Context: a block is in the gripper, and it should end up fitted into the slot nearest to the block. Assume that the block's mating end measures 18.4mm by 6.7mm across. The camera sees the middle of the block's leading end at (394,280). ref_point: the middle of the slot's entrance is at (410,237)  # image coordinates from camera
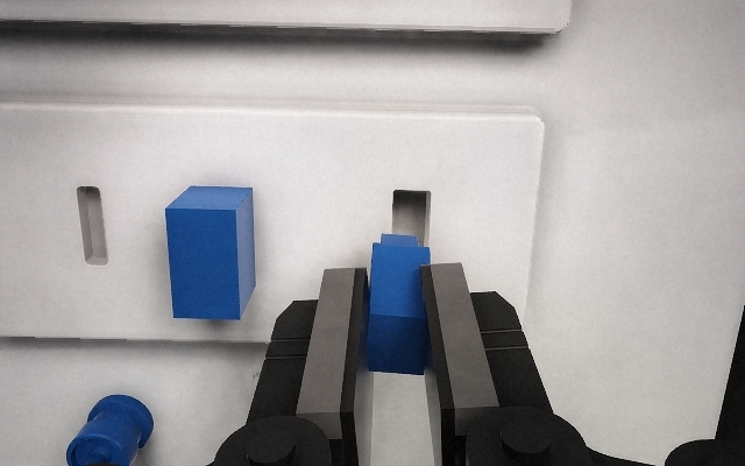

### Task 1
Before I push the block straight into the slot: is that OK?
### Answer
No. Roll the block 4° anticlockwise, as seen from its tail end. Shift the block 3.9 mm to the right and 4.9 mm nearer to the camera. Then guide it straight in.
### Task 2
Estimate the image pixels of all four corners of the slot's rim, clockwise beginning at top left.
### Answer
(392,191), (430,191), (427,281), (391,281)
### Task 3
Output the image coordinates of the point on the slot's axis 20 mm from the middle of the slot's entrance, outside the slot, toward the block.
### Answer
(415,274)
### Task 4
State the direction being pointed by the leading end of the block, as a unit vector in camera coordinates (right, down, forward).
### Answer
[0.02, -0.31, 0.95]
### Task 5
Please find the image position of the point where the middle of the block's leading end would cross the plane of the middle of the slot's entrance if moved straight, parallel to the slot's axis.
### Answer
(393,262)
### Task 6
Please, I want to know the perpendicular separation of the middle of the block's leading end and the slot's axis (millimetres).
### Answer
6.3 mm
